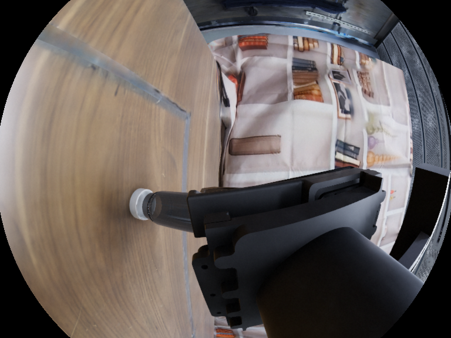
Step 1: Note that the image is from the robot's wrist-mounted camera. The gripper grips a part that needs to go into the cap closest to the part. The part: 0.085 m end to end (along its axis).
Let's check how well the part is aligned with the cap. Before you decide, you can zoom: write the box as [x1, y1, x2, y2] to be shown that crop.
[120, 170, 220, 270]
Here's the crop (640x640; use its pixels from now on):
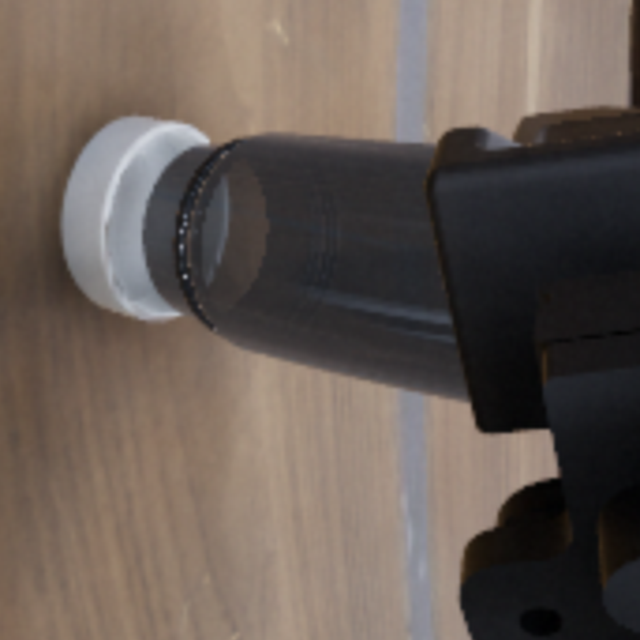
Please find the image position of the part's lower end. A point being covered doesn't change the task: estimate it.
[208, 231]
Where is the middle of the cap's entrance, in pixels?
[171, 223]
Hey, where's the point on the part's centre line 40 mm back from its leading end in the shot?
[389, 262]
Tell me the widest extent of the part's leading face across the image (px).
175 px
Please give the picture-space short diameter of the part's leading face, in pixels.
124 px
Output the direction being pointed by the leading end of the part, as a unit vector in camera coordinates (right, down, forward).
[-0.93, 0.02, 0.36]
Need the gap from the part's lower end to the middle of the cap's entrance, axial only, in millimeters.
8.5 mm
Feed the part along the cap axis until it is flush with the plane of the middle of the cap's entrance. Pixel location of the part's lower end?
[172, 222]
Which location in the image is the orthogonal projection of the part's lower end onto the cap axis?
[208, 232]
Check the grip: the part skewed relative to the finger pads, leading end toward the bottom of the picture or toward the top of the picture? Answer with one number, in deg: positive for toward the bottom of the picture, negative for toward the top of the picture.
0
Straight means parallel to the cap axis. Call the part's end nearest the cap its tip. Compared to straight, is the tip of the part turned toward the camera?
No
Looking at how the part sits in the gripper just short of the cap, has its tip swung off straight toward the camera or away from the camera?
Its tip has swung 9° away from the camera.
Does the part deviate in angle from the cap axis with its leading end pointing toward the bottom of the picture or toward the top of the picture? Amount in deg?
down, 2°
